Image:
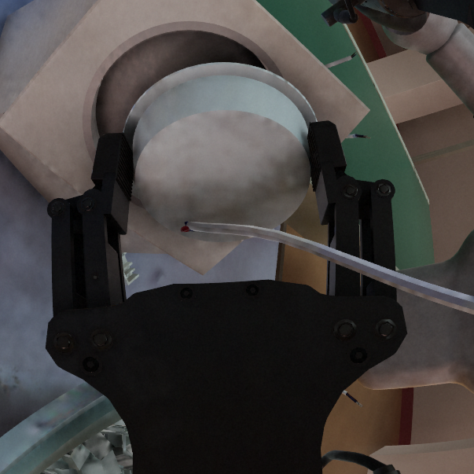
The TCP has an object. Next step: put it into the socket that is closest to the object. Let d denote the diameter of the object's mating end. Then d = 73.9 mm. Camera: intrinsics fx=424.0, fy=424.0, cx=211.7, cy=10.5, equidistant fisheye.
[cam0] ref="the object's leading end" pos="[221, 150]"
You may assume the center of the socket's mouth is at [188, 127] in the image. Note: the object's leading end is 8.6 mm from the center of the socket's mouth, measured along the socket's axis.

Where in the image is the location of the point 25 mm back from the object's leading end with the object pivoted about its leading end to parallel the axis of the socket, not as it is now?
[231, 181]
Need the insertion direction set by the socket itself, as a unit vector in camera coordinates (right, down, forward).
[-0.11, -0.09, 0.99]
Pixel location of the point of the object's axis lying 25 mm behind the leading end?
[223, 194]
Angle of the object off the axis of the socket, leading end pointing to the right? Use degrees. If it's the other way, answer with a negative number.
8
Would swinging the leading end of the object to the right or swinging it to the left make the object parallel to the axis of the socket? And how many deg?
8° left
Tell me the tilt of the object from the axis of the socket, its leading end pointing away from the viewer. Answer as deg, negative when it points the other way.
-11
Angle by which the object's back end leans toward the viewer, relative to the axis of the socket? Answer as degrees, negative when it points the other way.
-11
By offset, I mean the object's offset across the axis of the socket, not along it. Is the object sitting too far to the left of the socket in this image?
No
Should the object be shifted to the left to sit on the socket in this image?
Yes
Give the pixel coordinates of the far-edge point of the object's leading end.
[238, 217]
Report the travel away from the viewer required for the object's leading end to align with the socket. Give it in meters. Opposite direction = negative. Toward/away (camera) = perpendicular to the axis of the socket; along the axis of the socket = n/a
-0.0087
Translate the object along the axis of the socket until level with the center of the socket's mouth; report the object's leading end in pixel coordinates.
[218, 141]
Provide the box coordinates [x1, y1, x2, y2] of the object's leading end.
[123, 60, 318, 219]
